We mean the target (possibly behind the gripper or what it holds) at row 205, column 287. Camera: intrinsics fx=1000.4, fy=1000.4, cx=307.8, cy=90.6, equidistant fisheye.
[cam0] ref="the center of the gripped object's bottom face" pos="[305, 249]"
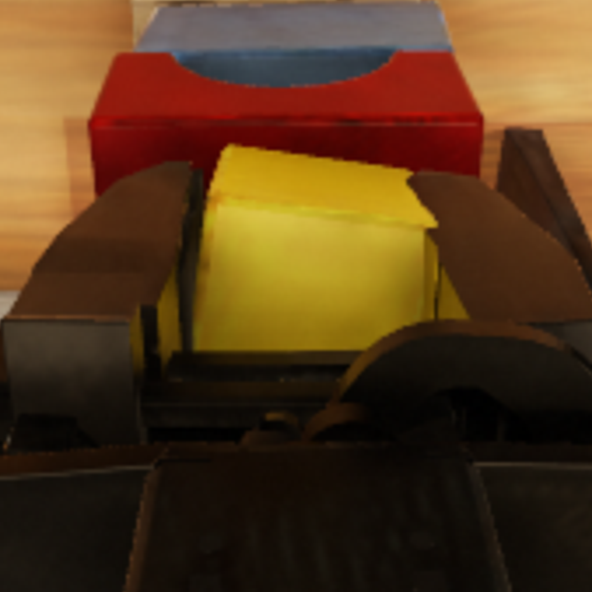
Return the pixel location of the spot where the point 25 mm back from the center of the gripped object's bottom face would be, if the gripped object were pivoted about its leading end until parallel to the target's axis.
[310, 349]
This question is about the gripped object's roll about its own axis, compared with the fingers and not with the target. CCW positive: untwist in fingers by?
+9.1°
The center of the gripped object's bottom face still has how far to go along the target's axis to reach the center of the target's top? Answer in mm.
7 mm
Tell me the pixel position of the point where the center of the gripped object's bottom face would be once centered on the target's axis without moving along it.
[287, 228]
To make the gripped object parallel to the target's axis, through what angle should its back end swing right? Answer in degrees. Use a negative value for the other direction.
+0.2
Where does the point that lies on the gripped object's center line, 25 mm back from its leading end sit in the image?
[308, 305]
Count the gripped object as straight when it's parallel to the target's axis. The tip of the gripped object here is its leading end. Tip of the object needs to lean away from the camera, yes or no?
No
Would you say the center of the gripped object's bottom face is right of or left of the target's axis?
right
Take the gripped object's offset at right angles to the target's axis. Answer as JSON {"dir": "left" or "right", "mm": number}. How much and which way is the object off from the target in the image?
{"dir": "right", "mm": 3}
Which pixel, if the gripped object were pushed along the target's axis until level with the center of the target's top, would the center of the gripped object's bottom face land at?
[304, 226]
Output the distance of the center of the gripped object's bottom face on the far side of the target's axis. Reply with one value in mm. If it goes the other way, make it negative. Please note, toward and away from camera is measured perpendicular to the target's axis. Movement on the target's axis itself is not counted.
+4
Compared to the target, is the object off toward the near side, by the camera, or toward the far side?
Toward the far side, 4 mm.
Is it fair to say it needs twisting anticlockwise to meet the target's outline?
Yes
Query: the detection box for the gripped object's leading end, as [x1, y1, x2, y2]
[199, 142, 415, 349]
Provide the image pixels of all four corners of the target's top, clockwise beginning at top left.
[85, 118], [487, 114], [472, 280], [103, 285]
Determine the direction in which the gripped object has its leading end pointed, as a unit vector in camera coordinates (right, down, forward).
[-0.02, -0.13, 0.99]
